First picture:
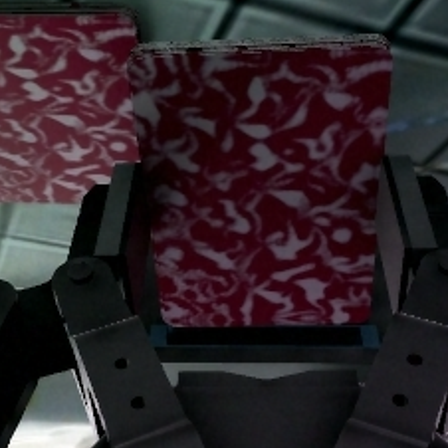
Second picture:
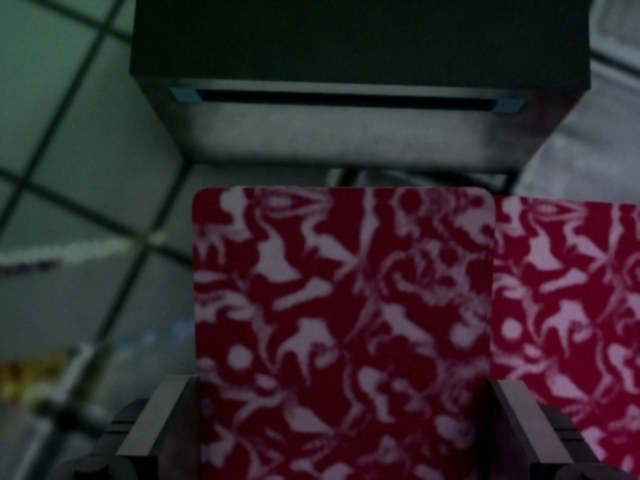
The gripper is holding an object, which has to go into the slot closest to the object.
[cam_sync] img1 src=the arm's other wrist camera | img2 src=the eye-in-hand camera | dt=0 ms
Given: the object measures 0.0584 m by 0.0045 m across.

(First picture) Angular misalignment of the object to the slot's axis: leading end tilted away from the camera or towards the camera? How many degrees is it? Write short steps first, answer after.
Leading end at (264, 319)
50 mm back along its center line: (261, 183)
If it were straight, that would be at (269, 238)
The difference has a component of 61.5 px away from the camera
At about 3.62 px/mm, that's 61.5 / 3.62 = 17.0 mm
Its back end leans asin(17.0 / 50) = 20° that way, so its leading end points towards the camera
Answer: Towards, 20°
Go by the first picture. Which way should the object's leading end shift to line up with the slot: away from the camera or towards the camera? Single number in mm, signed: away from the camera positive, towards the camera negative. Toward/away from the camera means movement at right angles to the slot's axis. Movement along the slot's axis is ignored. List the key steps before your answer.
The first picture: leading end at (264, 319), slot at (263, 336)
The second picture: leading end at (343, 185), slot at (346, 100)
Let g be the gap along the axis, d the offset away from the first picture's camera, and s the offset to the right in the first picture
s ≈ 0.0 mm
In the first picture it looks 4.6 mm out along the axis: 0.36 g + 0.93 d = 4.6
In the second picture it looks 16.3 mm out along the axis: 0.93 g + 0.38 d - 0.03 s = 16.3
Solving: g = 18.4 mm, d = -2.2 mm
Answer: 2.2
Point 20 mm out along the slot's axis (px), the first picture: (265, 310)
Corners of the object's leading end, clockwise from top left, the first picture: (169, 315), (363, 312), (365, 324), (168, 327)
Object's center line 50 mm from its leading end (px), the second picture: (341, 431)
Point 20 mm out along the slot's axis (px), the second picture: (342, 196)
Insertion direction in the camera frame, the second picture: [0.04, -0.98, 0.20]
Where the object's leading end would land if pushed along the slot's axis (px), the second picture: (347, 96)
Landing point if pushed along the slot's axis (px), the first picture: (263, 342)
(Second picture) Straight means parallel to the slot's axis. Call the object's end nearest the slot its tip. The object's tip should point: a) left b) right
b
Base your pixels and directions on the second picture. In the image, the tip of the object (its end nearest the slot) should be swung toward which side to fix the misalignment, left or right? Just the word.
right
